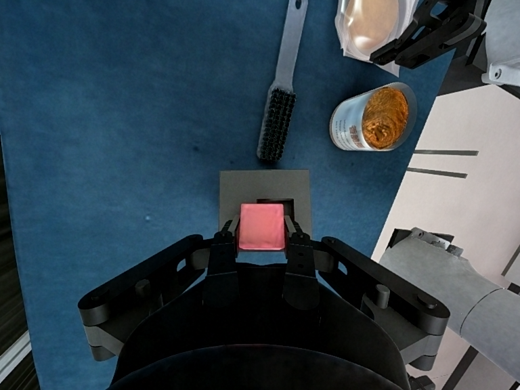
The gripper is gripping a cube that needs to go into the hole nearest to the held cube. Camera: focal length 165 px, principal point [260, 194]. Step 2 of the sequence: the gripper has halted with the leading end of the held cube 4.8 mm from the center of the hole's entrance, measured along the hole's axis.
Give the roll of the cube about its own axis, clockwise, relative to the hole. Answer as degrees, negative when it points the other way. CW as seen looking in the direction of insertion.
1
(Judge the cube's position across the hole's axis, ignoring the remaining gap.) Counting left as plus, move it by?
-14 mm
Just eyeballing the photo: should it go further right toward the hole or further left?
It should go further right.
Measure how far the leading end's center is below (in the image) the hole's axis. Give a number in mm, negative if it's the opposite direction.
14
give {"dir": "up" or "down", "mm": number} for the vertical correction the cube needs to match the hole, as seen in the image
{"dir": "up", "mm": 14}
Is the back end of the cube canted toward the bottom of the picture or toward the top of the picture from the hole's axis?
up
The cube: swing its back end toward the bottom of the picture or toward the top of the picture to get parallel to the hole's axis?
down
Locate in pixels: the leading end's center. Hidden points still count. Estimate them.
[261, 231]
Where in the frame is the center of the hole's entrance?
[275, 217]
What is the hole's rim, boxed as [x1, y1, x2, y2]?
[256, 198, 295, 237]
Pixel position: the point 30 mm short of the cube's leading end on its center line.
[261, 225]
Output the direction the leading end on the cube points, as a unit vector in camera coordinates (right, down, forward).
[0.01, 0.35, 0.94]
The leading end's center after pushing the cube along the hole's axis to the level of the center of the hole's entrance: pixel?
[261, 230]
